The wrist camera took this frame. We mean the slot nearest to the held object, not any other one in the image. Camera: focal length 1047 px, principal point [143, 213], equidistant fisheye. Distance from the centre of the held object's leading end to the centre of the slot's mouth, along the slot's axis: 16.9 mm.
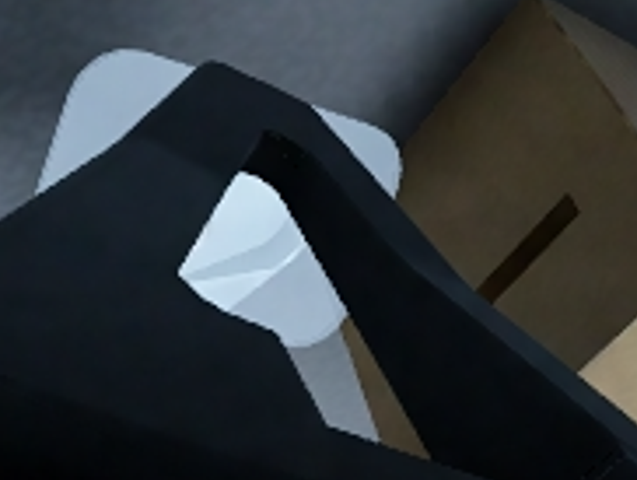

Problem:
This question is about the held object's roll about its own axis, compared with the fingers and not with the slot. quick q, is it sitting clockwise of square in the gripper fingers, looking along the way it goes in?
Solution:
no
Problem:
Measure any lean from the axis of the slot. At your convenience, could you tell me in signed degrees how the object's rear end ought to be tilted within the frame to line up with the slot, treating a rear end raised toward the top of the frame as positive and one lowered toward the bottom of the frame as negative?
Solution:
+2°
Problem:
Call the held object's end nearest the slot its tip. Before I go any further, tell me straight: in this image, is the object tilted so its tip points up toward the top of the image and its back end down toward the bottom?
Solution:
Yes
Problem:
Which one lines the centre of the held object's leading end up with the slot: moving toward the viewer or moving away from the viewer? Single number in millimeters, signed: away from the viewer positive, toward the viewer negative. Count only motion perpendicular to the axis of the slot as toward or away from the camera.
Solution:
-8
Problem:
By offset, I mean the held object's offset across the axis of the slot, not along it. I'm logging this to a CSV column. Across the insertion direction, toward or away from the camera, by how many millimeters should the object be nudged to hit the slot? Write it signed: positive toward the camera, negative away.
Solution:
8
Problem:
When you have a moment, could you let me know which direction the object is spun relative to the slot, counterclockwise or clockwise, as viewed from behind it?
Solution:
Counterclockwise
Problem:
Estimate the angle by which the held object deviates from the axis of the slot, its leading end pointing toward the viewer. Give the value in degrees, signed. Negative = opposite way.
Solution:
0
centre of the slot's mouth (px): [495, 285]
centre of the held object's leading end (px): [370, 247]
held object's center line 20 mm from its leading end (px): [247, 216]
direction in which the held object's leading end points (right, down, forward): [0.88, 0.21, 0.43]
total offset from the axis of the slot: 8 mm
